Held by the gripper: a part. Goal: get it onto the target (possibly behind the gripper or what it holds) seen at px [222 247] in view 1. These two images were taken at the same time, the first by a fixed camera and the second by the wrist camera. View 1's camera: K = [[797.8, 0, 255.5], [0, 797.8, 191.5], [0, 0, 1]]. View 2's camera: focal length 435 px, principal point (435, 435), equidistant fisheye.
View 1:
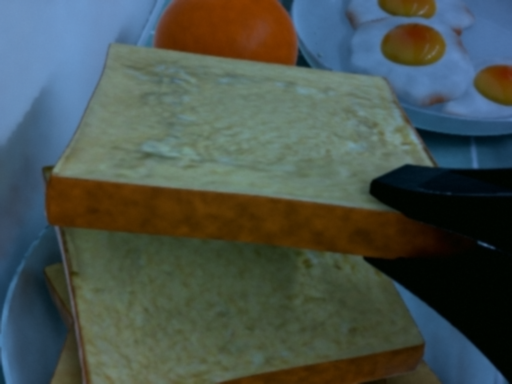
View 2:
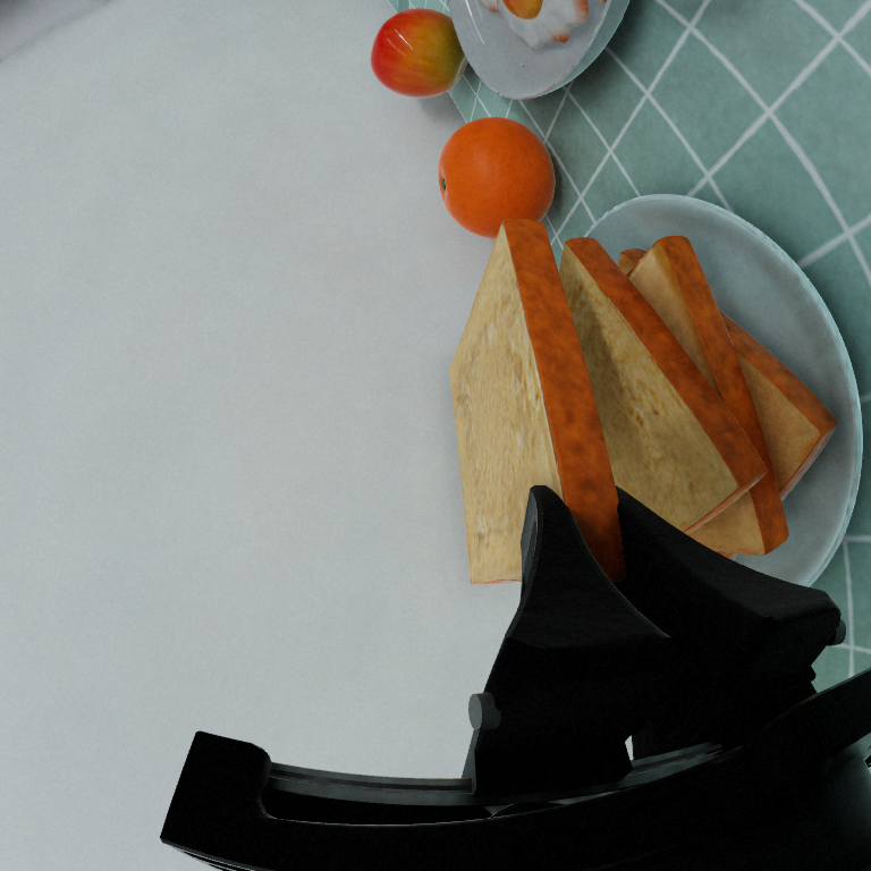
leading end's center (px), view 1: (253, 157)
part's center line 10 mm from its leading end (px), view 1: (258, 130)
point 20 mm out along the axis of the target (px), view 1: (226, 206)
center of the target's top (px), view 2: (599, 433)
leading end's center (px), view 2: (524, 431)
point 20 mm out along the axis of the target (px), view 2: (559, 447)
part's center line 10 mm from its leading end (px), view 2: (500, 432)
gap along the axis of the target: 34.9 mm
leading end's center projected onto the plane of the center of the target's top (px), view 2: (599, 408)
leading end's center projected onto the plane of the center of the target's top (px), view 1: (245, 231)
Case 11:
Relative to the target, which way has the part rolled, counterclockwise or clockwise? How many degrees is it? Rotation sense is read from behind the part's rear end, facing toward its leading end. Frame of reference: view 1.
clockwise, 14.6 degrees
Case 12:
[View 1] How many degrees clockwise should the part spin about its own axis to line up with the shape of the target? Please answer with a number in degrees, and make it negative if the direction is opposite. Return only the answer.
-14.6
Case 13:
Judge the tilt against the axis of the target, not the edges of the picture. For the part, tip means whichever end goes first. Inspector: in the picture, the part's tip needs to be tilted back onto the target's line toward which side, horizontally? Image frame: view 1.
Right
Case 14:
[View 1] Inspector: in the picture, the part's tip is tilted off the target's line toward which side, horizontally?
Left
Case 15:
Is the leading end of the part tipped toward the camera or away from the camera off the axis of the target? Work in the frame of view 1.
toward
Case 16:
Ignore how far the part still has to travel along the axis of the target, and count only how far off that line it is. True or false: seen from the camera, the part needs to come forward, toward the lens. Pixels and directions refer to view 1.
True
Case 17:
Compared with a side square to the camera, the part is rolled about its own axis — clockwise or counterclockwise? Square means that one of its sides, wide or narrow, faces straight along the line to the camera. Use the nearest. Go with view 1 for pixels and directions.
counterclockwise
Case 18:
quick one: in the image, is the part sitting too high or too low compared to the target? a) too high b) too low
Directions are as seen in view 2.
a
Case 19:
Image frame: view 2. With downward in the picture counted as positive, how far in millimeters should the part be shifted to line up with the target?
+10.2 mm
